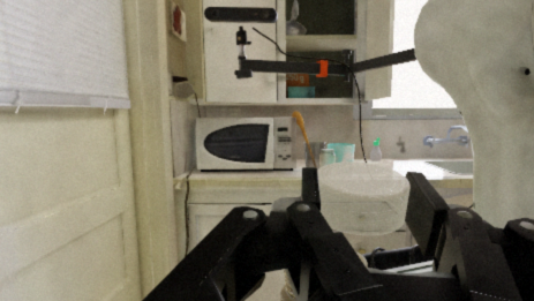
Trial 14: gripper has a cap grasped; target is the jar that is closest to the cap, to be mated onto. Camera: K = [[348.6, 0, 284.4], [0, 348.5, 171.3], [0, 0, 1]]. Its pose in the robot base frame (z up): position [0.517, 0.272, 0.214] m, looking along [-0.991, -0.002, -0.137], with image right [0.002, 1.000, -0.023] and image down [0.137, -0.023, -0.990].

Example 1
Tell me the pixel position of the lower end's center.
[357, 211]

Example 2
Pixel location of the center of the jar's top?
[325, 259]

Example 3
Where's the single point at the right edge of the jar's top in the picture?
[367, 261]

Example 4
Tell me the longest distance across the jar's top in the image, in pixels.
83 px

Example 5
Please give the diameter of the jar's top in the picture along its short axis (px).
32 px

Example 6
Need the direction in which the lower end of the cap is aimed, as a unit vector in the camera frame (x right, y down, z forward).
[-0.03, 0.93, 0.36]

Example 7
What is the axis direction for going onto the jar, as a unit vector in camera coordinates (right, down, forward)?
[0.02, 0.99, 0.14]

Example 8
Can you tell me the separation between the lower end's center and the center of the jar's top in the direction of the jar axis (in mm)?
22 mm

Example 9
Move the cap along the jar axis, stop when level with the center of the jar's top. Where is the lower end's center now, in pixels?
[357, 255]

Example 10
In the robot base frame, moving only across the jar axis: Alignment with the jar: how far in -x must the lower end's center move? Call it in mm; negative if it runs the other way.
-4

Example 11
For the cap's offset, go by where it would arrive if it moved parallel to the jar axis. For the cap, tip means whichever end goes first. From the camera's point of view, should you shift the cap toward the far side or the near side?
The near side

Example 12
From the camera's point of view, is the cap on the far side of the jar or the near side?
The far side

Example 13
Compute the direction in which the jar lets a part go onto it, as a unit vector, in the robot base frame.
[0.00, 0.00, -1.00]

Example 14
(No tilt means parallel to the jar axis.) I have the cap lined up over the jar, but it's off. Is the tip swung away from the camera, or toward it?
Away from the camera.

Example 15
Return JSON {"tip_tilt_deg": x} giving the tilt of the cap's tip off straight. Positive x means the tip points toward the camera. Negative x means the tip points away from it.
{"tip_tilt_deg": -13}

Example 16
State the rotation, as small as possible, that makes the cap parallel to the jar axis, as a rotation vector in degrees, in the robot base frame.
[3, -14, 0]

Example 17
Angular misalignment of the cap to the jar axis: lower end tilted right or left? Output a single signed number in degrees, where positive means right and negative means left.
-5

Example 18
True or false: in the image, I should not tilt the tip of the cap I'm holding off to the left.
True

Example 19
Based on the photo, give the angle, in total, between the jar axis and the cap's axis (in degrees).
14°
